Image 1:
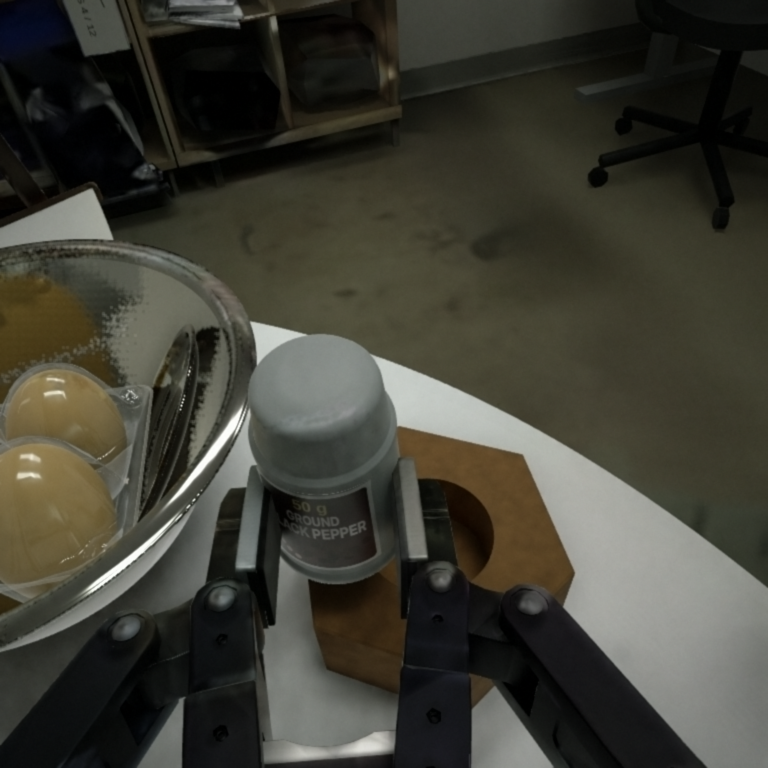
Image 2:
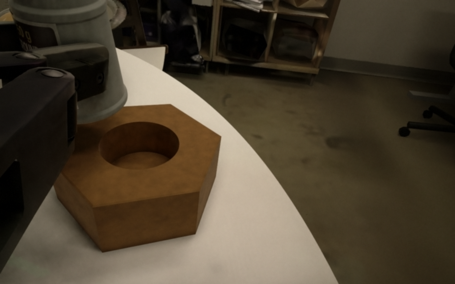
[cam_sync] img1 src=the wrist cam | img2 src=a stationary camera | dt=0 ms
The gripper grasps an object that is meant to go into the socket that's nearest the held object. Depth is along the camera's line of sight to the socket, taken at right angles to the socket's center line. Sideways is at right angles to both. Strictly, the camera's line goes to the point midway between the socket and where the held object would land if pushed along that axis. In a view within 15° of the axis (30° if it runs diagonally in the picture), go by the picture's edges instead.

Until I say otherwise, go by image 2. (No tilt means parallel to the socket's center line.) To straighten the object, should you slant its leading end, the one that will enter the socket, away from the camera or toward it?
toward
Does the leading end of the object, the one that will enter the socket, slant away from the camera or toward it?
away
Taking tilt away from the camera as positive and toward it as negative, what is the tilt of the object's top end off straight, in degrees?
-4°
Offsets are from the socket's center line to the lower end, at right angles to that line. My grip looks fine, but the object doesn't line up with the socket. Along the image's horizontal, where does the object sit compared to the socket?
To the left of it.
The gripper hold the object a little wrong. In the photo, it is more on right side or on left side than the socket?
Left side
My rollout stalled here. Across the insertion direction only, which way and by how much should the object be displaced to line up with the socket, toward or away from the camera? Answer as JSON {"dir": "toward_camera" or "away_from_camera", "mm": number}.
{"dir": "toward_camera", "mm": 13.7}
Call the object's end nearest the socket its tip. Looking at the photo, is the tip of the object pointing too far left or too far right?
It's pointing too far right.
